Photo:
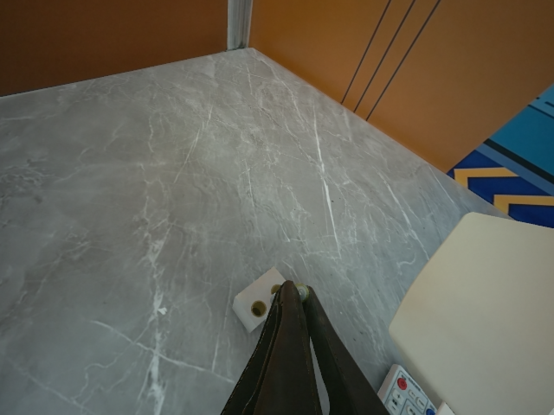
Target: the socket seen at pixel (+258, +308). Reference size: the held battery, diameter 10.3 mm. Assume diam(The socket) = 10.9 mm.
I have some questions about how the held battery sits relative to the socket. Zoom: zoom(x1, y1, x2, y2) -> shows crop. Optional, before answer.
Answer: zoom(210, 270, 310, 370)
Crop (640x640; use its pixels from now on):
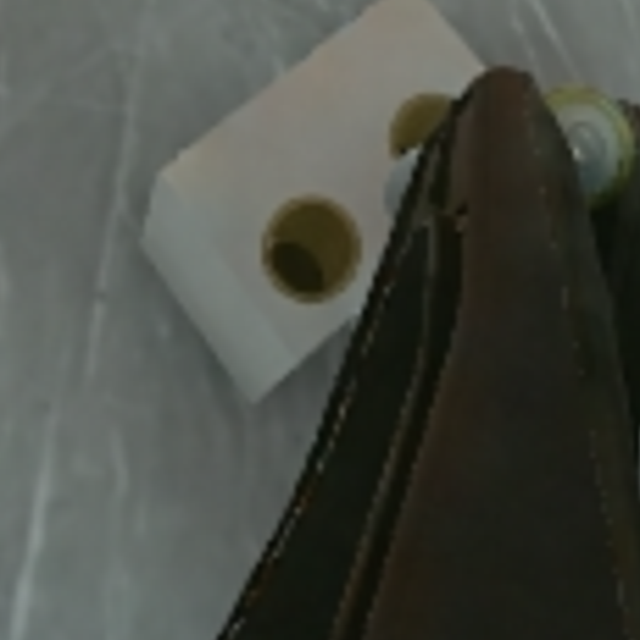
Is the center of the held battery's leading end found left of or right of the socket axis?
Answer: Right
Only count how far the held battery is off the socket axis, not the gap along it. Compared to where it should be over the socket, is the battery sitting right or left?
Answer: right
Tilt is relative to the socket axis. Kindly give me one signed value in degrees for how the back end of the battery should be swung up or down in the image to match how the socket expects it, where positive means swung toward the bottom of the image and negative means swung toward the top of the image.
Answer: -6°
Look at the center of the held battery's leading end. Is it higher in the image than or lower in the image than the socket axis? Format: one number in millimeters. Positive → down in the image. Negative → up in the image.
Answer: 0.3
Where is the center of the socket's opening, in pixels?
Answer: (311, 248)
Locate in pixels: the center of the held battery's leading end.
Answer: (426, 198)
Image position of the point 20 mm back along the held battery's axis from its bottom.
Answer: (488, 177)
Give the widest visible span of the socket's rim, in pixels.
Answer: 91
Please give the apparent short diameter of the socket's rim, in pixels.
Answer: 84
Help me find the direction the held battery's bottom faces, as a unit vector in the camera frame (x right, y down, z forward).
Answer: [-0.31, 0.46, 0.83]
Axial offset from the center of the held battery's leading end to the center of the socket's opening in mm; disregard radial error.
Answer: Can't tell exactly from nearly end-on: probably 20 to 42 mm. A side view would settle it.
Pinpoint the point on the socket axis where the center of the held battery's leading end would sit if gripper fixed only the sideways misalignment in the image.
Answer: (354, 191)
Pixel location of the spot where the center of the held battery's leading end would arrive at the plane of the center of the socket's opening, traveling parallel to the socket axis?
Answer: (373, 253)
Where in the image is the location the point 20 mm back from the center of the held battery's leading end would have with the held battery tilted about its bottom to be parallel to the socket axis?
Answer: (467, 154)
